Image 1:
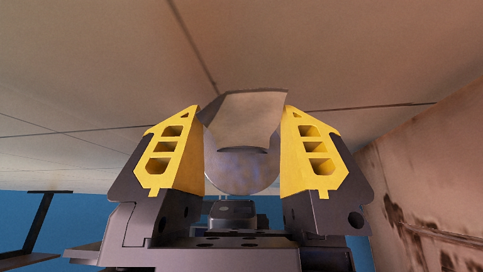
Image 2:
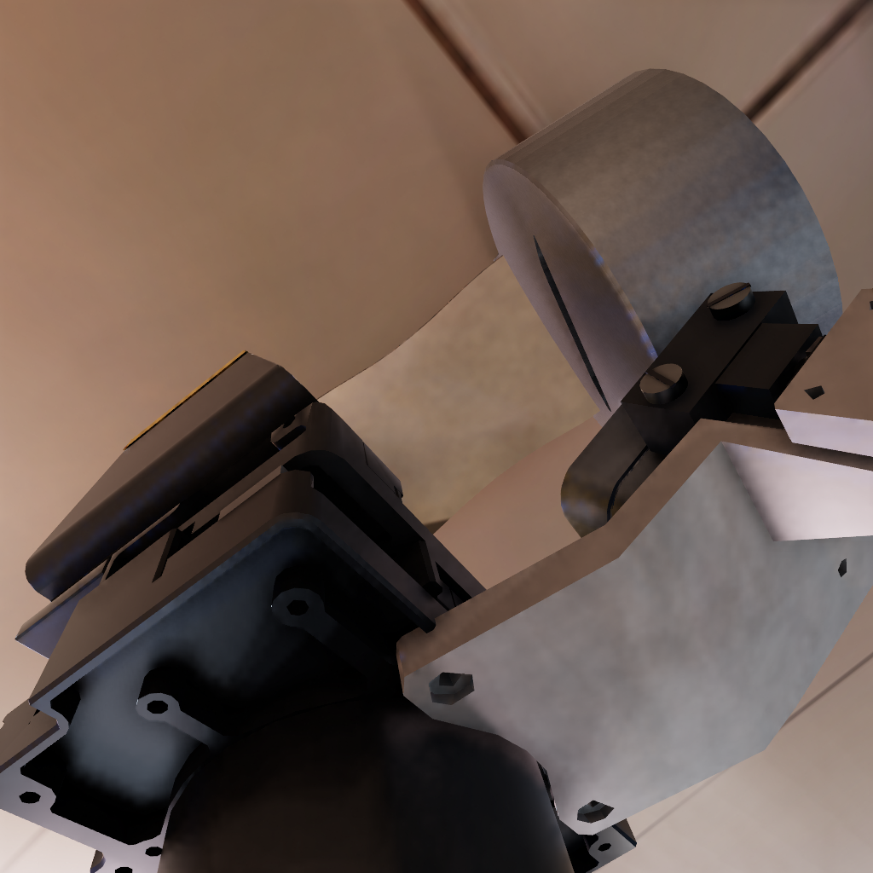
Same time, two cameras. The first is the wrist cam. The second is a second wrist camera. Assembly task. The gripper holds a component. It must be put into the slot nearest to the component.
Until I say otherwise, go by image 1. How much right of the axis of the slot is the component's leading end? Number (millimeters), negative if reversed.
-0.8

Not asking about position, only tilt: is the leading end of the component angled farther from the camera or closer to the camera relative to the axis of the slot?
Farther

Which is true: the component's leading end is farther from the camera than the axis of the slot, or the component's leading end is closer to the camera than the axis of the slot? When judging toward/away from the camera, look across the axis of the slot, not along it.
Farther

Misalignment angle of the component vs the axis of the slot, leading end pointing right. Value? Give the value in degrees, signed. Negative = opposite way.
5

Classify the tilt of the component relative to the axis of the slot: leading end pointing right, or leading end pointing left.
Right

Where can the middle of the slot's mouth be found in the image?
[242, 150]

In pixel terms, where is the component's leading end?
[242, 147]

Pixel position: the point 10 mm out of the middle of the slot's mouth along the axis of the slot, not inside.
[243, 147]

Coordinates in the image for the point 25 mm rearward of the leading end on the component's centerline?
[242, 139]

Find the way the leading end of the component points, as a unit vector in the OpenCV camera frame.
[0.00, 0.35, 0.94]

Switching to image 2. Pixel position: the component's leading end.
[554, 335]

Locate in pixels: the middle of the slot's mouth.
[571, 328]

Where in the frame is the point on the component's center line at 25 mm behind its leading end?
[481, 388]

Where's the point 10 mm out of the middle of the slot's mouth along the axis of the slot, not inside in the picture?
[540, 347]

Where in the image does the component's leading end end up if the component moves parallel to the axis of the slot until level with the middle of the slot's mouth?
[568, 326]

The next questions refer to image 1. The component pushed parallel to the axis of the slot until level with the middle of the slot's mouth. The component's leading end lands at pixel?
[242, 148]

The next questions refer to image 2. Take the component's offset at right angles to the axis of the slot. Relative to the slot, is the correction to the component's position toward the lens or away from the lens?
Toward the lens

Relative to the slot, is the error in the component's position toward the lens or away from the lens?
Away from the lens

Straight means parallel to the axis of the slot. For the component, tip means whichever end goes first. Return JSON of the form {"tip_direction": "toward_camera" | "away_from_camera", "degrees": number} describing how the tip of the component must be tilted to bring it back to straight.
{"tip_direction": "away_from_camera", "degrees": 2}

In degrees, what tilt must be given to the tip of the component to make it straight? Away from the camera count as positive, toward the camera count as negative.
+2°

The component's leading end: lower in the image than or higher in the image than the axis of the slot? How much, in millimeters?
0.9 mm higher

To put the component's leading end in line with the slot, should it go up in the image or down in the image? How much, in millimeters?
0.9 mm down
